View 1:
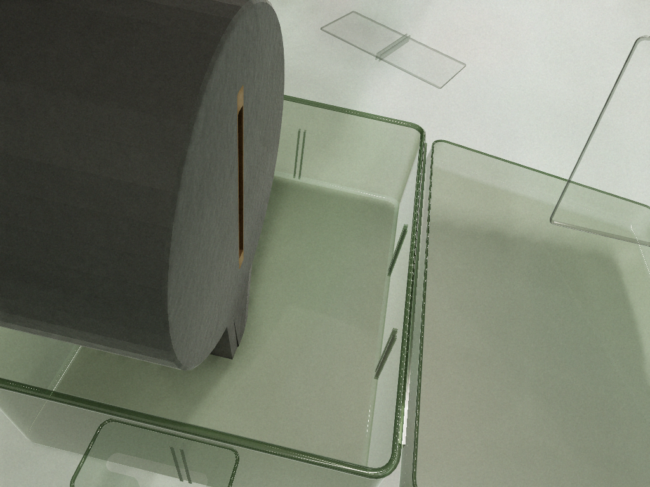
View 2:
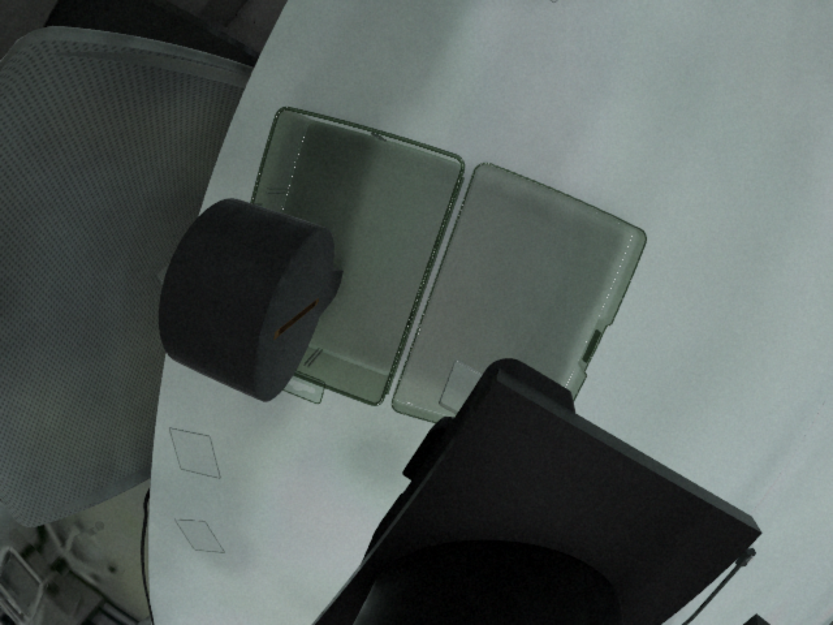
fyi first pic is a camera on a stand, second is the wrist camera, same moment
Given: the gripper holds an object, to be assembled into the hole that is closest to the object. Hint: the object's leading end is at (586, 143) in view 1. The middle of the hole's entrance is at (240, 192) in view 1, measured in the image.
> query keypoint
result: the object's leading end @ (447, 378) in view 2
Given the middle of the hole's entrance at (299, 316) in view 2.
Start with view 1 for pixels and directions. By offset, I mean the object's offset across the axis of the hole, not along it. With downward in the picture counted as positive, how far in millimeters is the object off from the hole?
-30 mm
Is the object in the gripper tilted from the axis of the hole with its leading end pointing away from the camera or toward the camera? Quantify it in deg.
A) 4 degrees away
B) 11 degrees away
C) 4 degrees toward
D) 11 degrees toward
B
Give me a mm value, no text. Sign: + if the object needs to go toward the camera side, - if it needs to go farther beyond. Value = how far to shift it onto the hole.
-11
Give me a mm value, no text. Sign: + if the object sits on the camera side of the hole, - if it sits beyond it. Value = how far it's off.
11
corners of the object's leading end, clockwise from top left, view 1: (638, 34), (638, 37), (548, 224), (548, 220)
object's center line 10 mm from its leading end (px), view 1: (632, 152)
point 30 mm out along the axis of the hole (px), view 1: (347, 216)
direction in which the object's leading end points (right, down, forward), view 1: [-0.94, -0.25, 0.22]
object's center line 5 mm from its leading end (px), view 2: (457, 384)
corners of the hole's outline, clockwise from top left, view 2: (279, 329), (316, 300), (314, 306), (278, 336)
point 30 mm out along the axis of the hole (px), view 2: (351, 335)
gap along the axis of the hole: 80 mm
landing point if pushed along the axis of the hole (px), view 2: (278, 316)
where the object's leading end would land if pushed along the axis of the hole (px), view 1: (252, 71)
